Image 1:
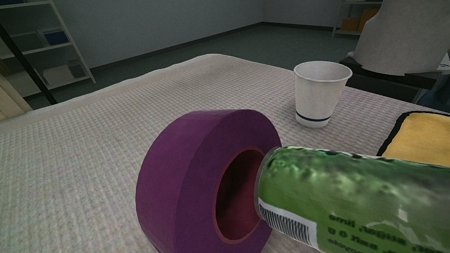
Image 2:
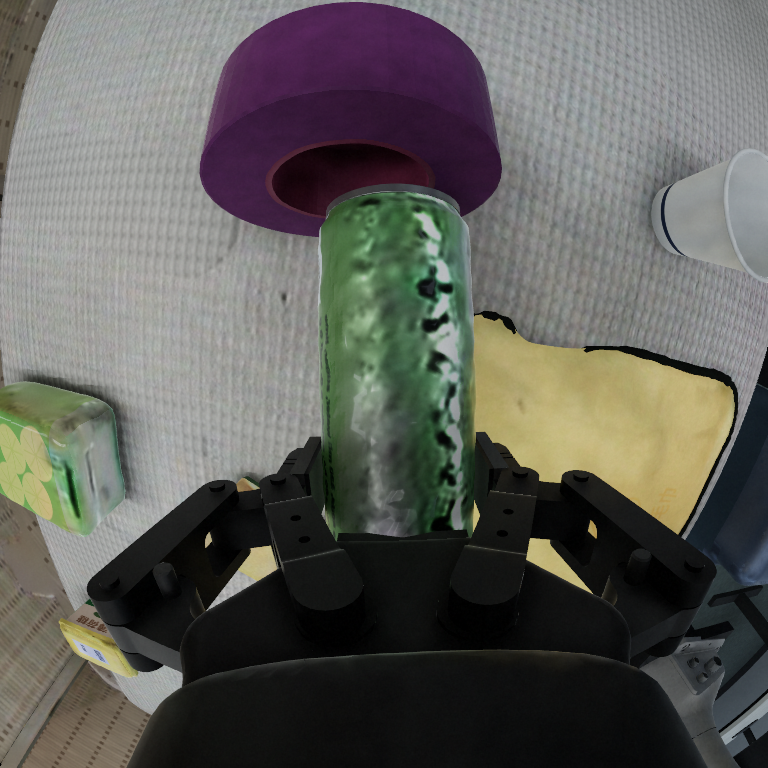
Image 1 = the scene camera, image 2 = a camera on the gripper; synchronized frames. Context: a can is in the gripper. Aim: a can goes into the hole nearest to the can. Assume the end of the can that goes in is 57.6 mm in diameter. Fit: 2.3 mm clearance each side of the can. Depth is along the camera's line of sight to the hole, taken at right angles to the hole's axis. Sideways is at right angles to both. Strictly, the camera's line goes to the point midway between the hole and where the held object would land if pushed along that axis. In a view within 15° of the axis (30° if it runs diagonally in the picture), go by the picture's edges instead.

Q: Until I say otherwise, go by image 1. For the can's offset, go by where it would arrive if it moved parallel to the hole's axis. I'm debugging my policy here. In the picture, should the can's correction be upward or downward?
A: Downward
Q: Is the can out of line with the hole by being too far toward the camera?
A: No
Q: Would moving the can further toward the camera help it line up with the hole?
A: Yes
